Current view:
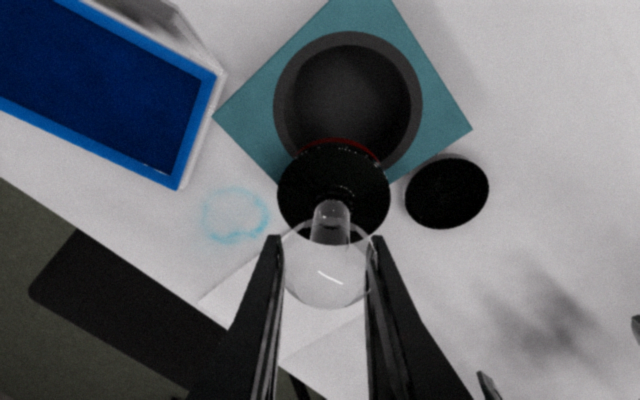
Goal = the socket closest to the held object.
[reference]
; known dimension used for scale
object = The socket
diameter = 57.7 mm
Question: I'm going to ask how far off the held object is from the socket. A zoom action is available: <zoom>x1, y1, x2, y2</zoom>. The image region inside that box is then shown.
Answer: <zoom>170, 0, 550, 380</zoom>
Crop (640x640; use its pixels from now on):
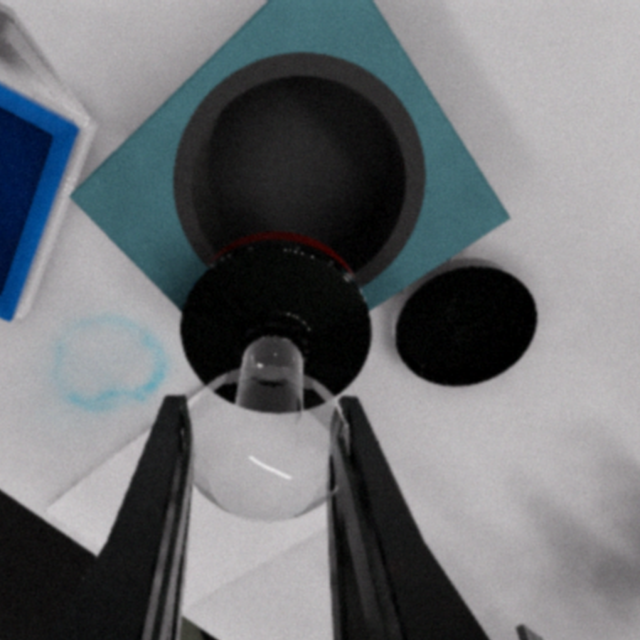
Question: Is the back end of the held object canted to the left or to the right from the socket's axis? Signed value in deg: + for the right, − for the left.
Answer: -1
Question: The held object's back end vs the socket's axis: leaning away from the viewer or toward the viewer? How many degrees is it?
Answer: away, 1 degree
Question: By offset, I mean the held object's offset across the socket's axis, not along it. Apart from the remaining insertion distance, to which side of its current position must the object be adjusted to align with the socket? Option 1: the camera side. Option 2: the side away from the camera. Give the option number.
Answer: 1
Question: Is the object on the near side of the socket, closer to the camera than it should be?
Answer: No
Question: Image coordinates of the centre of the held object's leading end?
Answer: (276, 311)
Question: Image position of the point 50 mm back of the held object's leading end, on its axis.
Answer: (268, 417)
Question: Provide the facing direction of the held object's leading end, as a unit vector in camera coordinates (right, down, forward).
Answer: [0.08, -0.50, 0.86]
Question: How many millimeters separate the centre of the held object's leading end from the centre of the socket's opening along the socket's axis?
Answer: Can't tell exactly when looking along the axis: about 0 to 9 mm. A side view would help.
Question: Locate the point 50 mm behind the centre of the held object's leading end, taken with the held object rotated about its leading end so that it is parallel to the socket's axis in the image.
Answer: (270, 414)
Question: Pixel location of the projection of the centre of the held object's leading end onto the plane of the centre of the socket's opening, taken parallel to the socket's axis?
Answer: (277, 305)
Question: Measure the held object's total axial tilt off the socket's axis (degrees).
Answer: 1 degree
